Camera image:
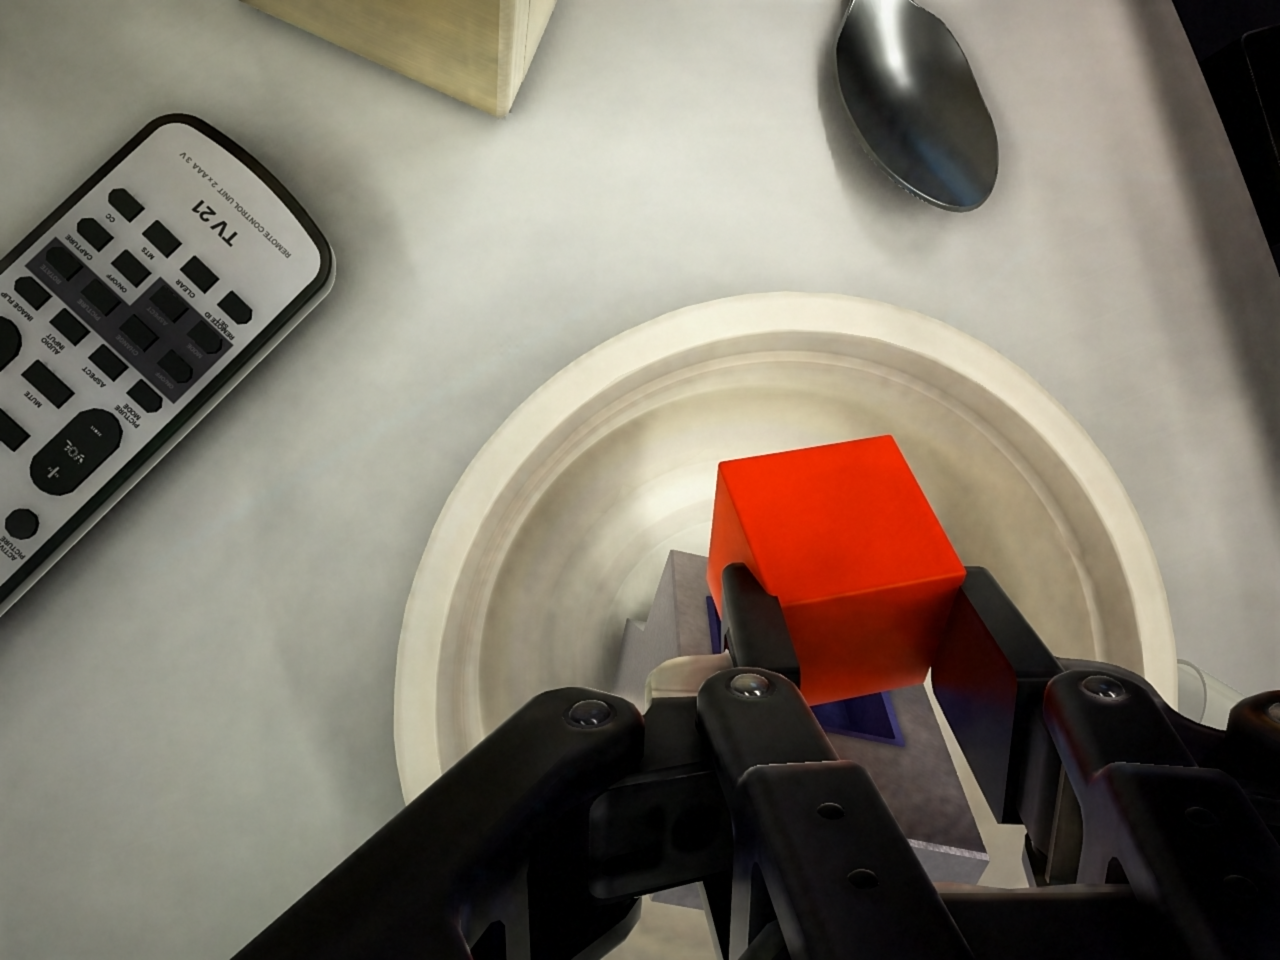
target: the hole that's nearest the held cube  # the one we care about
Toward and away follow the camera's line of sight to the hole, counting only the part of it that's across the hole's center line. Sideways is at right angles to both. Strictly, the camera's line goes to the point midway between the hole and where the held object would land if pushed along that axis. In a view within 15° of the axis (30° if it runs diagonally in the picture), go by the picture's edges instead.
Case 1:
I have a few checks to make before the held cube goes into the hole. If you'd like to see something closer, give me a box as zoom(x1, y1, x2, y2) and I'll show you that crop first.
zoom(510, 390, 990, 870)
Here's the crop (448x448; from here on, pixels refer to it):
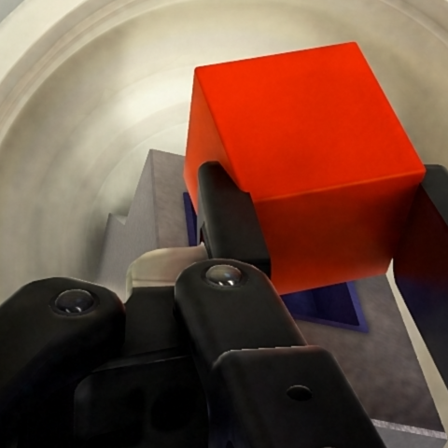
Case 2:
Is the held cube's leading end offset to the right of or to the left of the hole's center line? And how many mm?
0.7 mm left
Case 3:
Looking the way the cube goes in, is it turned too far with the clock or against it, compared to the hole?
Against it
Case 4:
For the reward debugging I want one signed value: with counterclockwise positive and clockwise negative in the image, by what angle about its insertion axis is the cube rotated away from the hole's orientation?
14.6°
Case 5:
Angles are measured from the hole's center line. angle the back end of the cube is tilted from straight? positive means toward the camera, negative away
+21.8°
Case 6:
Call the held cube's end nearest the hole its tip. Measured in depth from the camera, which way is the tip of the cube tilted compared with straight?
Away from the camera
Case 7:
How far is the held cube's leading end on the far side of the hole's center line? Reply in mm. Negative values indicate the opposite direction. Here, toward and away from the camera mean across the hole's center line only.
-7.7
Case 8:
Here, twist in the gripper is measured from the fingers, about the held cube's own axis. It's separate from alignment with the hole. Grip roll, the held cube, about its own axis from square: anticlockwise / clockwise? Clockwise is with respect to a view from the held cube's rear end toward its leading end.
anticlockwise
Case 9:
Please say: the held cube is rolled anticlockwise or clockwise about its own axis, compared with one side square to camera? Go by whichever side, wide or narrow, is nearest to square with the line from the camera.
anticlockwise
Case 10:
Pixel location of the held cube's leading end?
(281, 222)
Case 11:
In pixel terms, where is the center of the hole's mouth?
(270, 258)
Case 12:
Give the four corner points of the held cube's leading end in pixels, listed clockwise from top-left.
(182, 174), (327, 148), (388, 274), (228, 306)
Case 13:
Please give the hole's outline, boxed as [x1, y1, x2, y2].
[190, 196, 360, 327]
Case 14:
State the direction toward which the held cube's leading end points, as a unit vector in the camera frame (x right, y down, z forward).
[-0.01, 0.69, 0.72]
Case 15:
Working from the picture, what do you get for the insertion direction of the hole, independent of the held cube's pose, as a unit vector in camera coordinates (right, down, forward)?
[-0.26, 0.85, 0.46]
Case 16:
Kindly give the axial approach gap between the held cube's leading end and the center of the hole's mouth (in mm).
13.2
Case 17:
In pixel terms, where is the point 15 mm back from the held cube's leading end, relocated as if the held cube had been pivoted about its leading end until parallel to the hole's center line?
(309, 154)
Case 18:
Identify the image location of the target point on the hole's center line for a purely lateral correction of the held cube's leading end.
(293, 204)
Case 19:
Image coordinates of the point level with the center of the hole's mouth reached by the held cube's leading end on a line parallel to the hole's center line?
(258, 277)
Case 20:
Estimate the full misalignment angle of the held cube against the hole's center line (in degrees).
22.7
